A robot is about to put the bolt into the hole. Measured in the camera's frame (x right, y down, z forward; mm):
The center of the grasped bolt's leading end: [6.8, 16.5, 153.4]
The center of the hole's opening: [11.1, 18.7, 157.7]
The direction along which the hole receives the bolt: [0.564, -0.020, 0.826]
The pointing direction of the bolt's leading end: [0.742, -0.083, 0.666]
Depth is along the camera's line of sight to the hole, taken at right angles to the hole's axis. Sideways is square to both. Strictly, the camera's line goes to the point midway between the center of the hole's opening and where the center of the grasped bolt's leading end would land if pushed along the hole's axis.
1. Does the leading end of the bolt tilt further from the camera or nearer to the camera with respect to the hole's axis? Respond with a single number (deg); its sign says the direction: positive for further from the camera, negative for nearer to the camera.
-14
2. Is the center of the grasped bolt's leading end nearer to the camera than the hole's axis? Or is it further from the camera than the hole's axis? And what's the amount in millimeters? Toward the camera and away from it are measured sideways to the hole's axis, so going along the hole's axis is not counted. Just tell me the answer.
further, 0.5 mm
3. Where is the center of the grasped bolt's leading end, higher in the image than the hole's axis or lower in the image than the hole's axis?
higher
